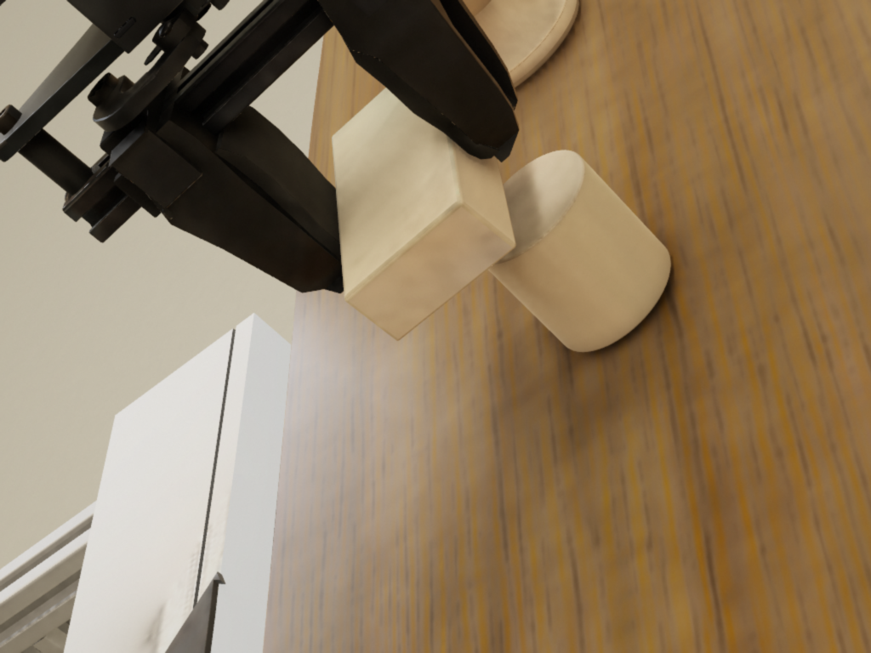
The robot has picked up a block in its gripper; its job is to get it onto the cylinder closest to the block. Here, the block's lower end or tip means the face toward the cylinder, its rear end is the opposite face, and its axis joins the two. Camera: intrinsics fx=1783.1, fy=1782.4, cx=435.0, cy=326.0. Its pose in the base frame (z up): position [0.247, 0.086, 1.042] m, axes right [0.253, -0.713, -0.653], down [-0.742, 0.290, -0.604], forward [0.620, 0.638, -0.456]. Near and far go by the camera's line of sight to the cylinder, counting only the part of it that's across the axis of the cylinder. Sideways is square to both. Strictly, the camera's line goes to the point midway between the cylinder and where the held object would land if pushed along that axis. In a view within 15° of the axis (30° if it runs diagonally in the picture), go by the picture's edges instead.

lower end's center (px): [442, 208]
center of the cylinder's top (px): [526, 205]
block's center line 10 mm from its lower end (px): [406, 178]
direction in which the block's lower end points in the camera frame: [0.69, 0.55, 0.47]
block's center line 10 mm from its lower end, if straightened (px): [408, 175]
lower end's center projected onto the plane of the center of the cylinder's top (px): [488, 253]
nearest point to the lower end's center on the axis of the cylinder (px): [481, 159]
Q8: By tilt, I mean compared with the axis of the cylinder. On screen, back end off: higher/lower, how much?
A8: Lower, 4°
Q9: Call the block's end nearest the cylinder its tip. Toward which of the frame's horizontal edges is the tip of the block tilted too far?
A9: Toward the top edge
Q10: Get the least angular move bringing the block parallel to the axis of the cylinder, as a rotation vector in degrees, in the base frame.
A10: [2, 3, 0]
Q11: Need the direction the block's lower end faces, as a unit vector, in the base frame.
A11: [0.06, -0.03, -1.00]
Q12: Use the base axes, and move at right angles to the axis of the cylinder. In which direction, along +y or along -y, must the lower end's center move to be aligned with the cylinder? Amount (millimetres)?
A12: 7.1 mm -y
